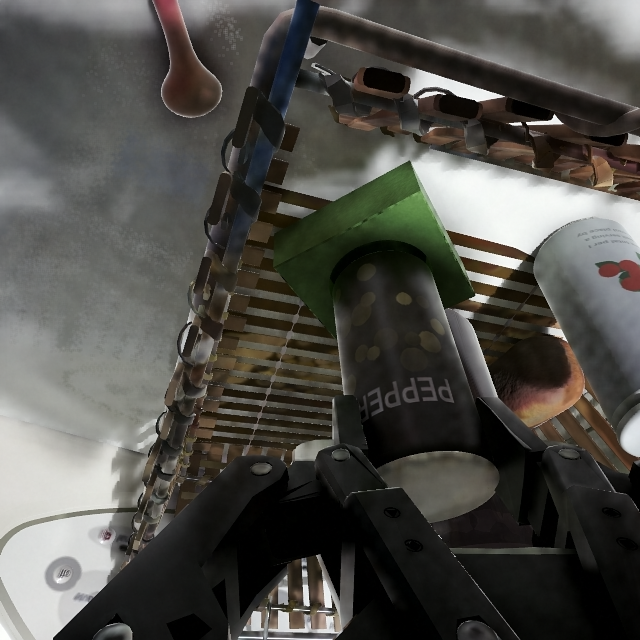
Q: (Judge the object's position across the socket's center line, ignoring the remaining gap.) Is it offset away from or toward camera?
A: Away

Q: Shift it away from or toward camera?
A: Toward
